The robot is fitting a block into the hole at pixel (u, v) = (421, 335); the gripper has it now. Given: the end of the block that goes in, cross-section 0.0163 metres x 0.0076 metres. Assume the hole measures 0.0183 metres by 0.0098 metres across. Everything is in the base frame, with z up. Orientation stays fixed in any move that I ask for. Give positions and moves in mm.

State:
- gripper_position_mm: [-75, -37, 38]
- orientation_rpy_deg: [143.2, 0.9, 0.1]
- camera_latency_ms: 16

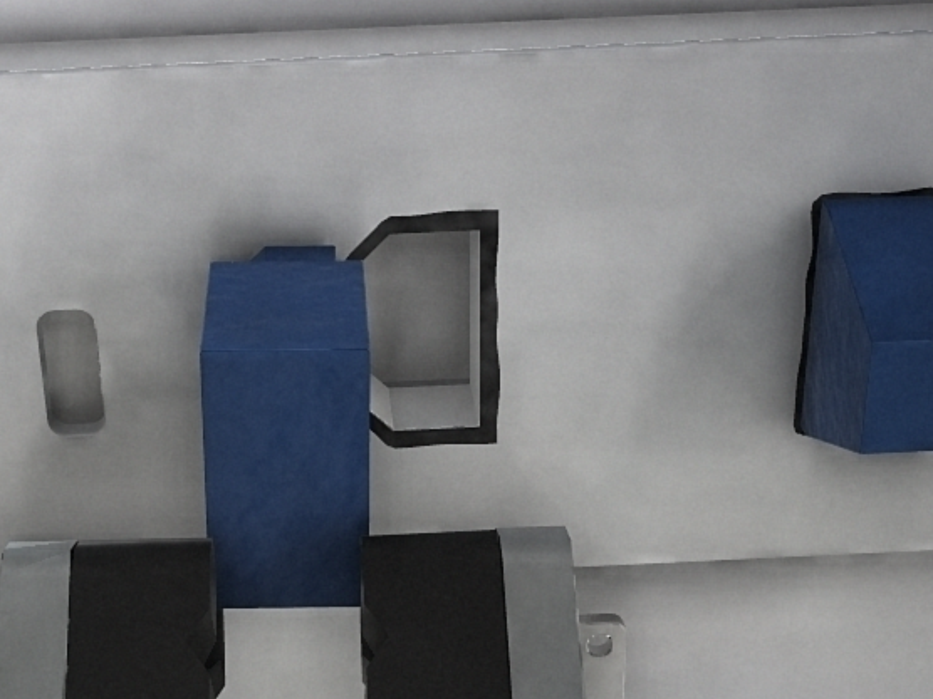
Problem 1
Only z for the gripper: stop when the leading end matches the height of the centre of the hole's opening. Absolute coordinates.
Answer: [-75, -37, 37]
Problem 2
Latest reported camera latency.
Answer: 16 ms
